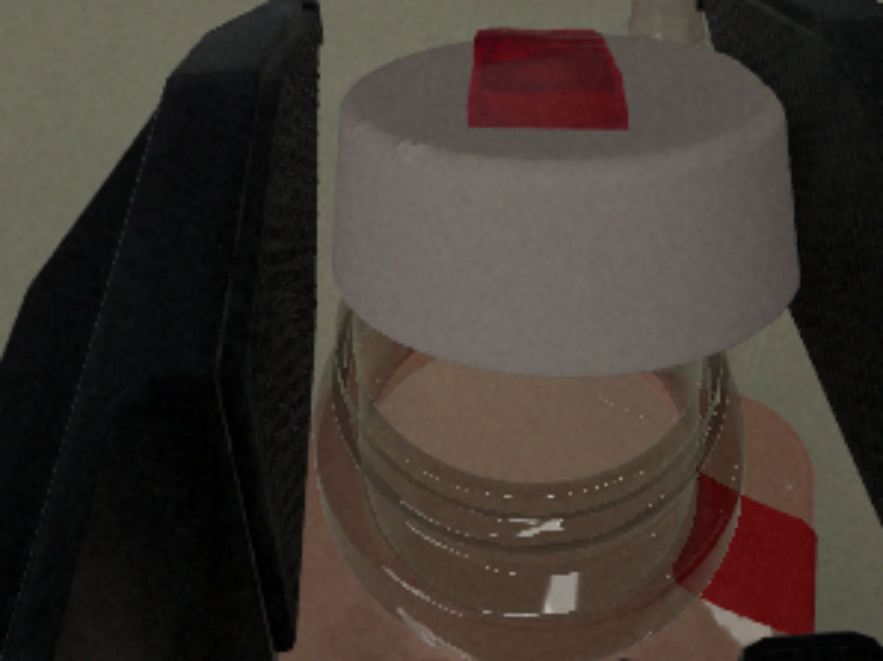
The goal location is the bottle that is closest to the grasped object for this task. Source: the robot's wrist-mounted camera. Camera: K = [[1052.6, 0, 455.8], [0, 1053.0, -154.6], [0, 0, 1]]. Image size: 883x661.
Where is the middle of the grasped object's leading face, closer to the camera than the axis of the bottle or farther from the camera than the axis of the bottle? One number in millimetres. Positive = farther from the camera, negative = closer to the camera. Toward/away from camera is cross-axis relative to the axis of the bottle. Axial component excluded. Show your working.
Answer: Leading end at (562, 247), bottle at (526, 312)
Gap along the axis ≈ 8.4 mm
Pushed straight on, it lands at (562, 317)
Its miss has a component of 4.6 px closer to the camera
Scale that way ≈ 8.88 px/mm
Offset = 4.6 / 8.88 = 0.5 mm
So: -0.5
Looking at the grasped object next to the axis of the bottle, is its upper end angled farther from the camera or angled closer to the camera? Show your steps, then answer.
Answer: If it were straight, the grasped object would be seen about 45° from end-on
It's seen about 65° from end-on
Its upper end leans 65 - 45 = 20° farther from the camera, so its leading end points closer to the camera
So: farther
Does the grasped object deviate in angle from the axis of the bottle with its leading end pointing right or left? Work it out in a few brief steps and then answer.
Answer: Leading end at (562, 247)
10 mm back along its center line: (559, 136)
If it were straight, that would be at (563, 157)
The difference has a component of 4.1 px left
At about 11.74 px/mm, that's 4.1 / 11.74 = 0.3 mm
Its upper end leans asin(0.3 / 10) = 2° that way, so its leading end points right
So: right
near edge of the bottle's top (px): (522, 499)
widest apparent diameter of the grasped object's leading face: 469 px
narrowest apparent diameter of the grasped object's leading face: 218 px
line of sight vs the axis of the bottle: 42°
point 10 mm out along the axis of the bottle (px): (525, 228)
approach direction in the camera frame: [0.03, 0.91, 0.40]
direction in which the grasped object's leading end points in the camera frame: [0.04, 1.00, 0.07]
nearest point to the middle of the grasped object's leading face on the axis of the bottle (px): (526, 242)
